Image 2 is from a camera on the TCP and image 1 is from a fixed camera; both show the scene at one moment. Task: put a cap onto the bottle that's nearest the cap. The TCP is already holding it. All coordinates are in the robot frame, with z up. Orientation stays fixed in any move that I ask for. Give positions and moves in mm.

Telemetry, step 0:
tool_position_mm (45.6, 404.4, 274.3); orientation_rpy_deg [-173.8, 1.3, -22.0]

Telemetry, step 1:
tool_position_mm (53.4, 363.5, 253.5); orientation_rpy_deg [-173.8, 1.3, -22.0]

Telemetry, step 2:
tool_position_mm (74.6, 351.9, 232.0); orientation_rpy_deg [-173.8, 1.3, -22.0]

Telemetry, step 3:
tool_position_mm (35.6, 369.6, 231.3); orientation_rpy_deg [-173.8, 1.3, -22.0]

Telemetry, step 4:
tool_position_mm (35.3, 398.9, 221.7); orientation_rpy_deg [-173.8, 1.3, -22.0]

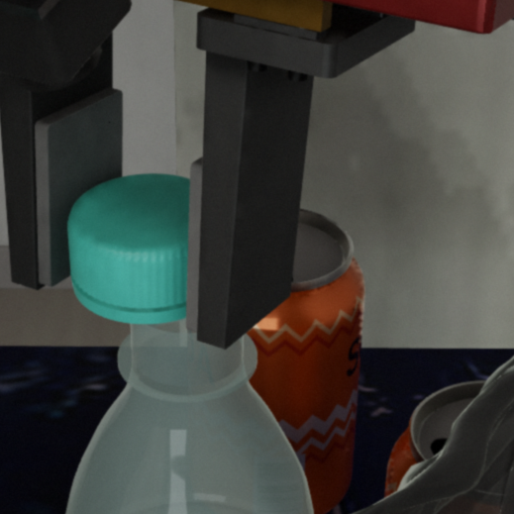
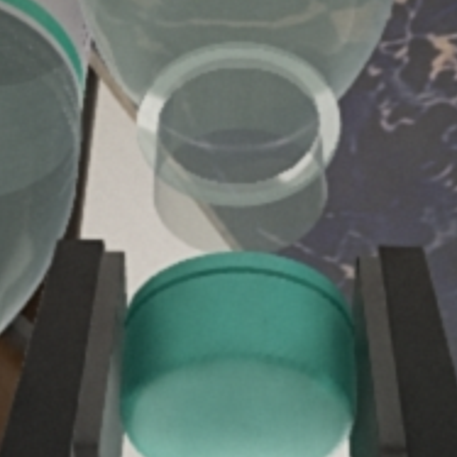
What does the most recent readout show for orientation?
[-173.8, 1.3, -22.0]
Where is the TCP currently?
(35.3, 398.9, 221.7)
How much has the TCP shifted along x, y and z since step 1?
(-18.1, 35.4, -31.8)
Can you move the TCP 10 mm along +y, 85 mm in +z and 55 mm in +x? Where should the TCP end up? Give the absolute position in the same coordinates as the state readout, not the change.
(90.3, 408.9, 306.7)
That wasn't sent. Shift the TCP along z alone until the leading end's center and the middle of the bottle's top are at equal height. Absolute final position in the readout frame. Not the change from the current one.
(35.3, 398.9, 193.5)
